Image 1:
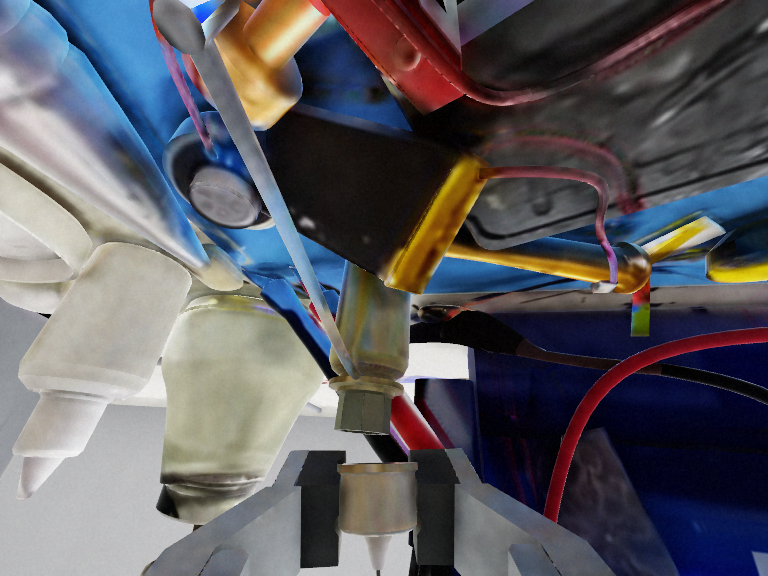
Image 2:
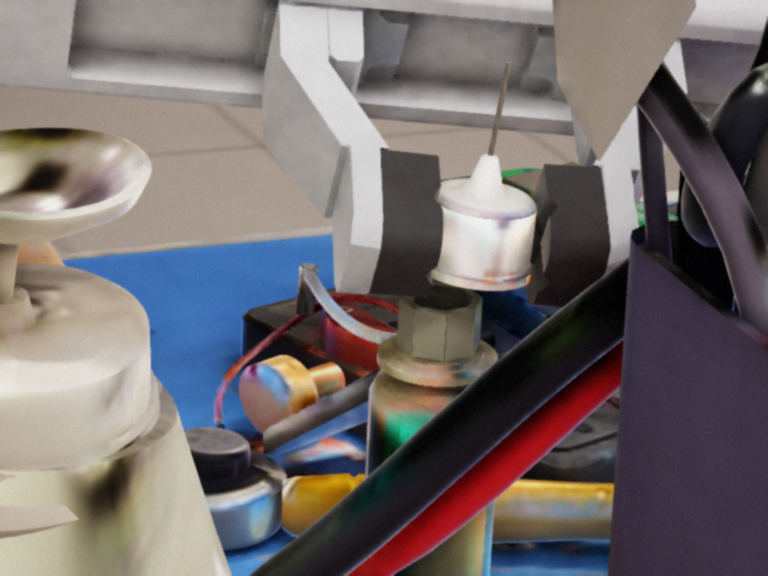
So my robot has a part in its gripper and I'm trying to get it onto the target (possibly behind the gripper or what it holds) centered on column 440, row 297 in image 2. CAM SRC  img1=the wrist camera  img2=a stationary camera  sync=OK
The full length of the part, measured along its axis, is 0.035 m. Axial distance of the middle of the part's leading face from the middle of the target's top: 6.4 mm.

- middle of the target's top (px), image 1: [361, 432]
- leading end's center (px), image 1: [377, 463]
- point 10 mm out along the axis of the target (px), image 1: [357, 480]
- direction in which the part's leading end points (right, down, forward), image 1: [-0.02, -0.87, 0.50]
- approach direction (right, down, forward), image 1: [0.07, -0.87, 0.49]
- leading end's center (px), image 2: [472, 267]
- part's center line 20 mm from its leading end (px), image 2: [490, 151]
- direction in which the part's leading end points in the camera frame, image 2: [-0.13, 0.92, 0.36]
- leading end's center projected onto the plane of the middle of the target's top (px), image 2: [470, 303]
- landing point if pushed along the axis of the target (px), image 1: [379, 434]
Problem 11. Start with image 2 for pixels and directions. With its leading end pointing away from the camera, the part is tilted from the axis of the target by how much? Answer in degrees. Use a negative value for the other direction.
-1.4
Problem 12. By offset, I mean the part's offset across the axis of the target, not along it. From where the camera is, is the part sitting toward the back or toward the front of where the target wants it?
front
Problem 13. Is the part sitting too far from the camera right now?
No
